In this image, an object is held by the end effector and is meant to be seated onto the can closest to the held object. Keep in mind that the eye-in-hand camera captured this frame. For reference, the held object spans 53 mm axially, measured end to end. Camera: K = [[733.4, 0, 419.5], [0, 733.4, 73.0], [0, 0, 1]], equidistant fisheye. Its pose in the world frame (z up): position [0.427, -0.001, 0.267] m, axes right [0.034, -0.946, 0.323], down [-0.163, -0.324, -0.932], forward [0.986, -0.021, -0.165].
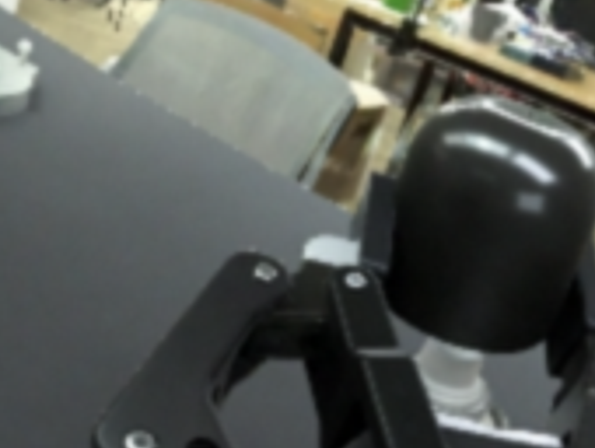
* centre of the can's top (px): (457, 344)
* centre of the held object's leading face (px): (458, 293)
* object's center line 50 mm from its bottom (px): (526, 126)
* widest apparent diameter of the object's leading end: 195 px
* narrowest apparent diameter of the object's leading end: 91 px
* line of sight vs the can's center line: 62°
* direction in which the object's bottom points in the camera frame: [-0.32, 0.92, 0.22]
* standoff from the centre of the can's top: 17 mm
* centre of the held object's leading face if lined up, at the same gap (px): (478, 293)
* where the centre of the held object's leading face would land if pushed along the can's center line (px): (436, 345)

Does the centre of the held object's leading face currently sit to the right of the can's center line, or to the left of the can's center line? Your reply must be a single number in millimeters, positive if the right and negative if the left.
-5

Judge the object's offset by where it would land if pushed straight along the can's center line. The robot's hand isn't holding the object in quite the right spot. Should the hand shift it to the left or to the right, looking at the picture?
It should shift it to the right.

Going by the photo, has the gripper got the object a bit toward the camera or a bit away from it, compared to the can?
A bit toward the camera, 5 mm.

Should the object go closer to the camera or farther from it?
Farther

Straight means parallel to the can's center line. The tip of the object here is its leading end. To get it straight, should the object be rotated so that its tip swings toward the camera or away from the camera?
Toward the camera

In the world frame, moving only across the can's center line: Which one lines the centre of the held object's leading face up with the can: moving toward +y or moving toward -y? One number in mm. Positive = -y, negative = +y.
6

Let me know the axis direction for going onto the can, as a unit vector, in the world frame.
[0.00, 0.00, -1.00]

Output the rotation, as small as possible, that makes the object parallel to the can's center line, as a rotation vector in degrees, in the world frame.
[0, 3, 0]

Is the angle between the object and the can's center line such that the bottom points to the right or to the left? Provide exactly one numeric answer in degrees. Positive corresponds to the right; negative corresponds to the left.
-1
